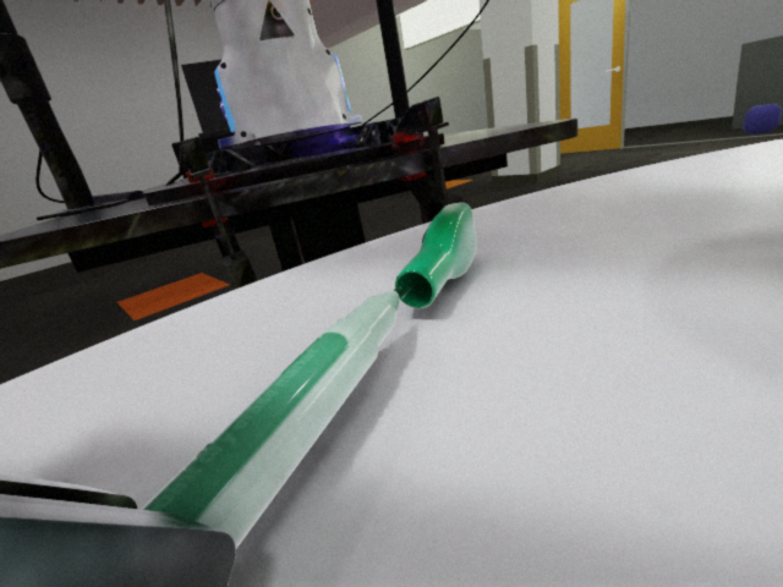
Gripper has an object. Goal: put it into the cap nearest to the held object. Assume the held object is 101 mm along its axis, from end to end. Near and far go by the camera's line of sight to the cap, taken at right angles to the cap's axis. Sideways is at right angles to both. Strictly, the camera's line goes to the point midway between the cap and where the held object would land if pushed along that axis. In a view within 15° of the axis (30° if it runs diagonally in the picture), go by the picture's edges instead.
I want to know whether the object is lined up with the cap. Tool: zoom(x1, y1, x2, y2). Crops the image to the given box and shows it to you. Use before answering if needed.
zoom(330, 230, 460, 360)
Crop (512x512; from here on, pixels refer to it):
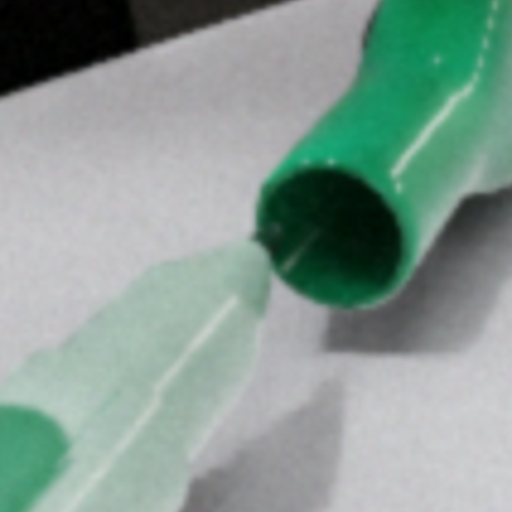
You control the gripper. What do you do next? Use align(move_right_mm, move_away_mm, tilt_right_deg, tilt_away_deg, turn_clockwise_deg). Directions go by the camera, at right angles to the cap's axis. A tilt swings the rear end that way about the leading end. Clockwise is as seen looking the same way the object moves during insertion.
align(2.8, -0.1, 1, 1, 0)
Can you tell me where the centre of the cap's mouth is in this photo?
[331, 236]
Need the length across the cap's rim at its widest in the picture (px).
147 px
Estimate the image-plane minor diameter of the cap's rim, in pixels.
123 px
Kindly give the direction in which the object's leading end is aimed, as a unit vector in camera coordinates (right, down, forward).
[0.38, -0.42, 0.83]
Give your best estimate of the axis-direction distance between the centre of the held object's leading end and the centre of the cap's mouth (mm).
2 mm
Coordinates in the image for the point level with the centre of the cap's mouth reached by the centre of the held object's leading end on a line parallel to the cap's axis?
[294, 208]
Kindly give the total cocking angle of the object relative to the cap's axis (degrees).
1.3°
